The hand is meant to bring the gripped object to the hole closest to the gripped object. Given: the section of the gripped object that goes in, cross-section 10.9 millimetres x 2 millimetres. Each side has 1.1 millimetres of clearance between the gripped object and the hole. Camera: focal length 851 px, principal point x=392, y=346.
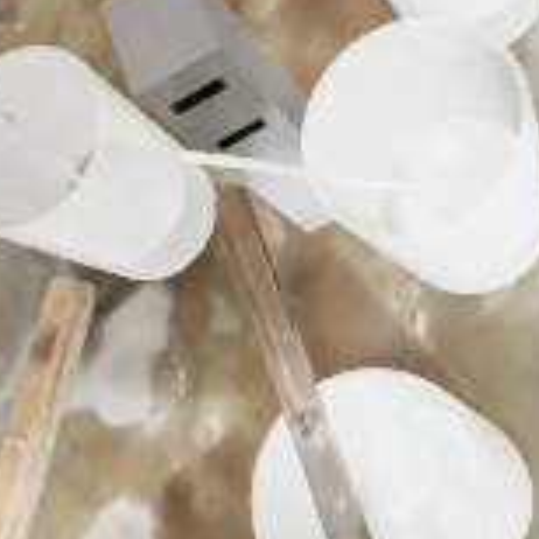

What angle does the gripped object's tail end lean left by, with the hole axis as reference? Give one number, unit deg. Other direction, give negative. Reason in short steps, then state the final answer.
Leading end at x=224, y=186
50 mm back along its center line: x=293, y=383
If it were straight, that would be at x=297, y=382
The difference has a component of 4.3 px left
At about 4.74 px/mm, that's 4.3 / 4.74 = 0.9 mm
Its tail end leans asin(0.9 / 50) = 1° that way, so its leading end points right
=> 1
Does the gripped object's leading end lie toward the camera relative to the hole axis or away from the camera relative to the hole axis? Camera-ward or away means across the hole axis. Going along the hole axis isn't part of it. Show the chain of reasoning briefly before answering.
Leading end at x=224, y=186, hole at x=199, y=96
Gap along the axis ≈ 23.2 mm
Pushed straight in, it lands at x=193, y=104
Its miss has a component of 5.7 px away from the camera
Scale that way ≈ 2.61 px/mm
Offset = 5.7 / 2.61 = 2.2 mm
=> Away
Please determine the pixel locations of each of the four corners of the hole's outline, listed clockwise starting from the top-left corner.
x=170, y=106, x=218, y=78, x=227, y=87, x=180, y=113
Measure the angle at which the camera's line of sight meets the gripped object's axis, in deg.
59°
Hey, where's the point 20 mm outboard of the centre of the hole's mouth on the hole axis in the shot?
x=225, y=167
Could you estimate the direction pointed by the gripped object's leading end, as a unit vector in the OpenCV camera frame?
[-0.35, -0.89, 0.29]
